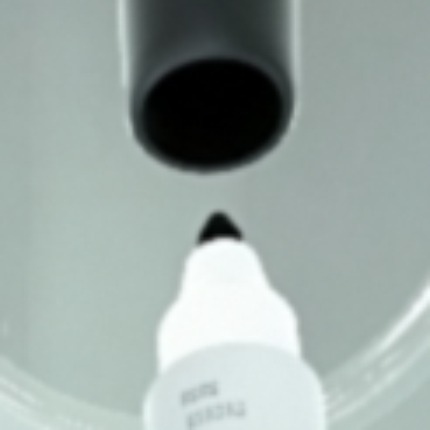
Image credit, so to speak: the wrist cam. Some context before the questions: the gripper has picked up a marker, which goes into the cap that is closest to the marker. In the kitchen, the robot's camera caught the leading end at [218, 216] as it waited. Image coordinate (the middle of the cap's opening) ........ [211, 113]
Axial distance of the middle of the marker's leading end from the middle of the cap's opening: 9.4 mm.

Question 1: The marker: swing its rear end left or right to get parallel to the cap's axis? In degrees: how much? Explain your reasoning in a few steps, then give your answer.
Leading end at [218, 216]
20 mm back along its center line: [230, 370]
If it were straight, that would be at [223, 377]
The difference has a component of 6.8 px right
At about 11.24 px/mm, that's 6.8 / 11.24 = 0.6 mm
Its rear end leans asin(0.6 / 20) = 2° that way, so its leading end points left
So: left, 2°

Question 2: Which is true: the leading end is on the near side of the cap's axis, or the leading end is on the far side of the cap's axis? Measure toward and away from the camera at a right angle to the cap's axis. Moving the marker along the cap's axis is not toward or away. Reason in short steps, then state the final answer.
Leading end at [218, 216], cap at [211, 113]
Gap along the axis ≈ 9.4 mm
Pushed straight in, it lands at [215, 146]
Its miss has a component of 32.9 px to the far side
Scale that way ≈ 7.94 px/mm
Offset = 32.9 / 7.94 = 4.1 mm
So: far side

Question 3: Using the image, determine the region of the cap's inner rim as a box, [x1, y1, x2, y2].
[140, 57, 283, 166]

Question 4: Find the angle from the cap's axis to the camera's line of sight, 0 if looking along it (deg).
43°

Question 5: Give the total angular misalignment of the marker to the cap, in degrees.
3°
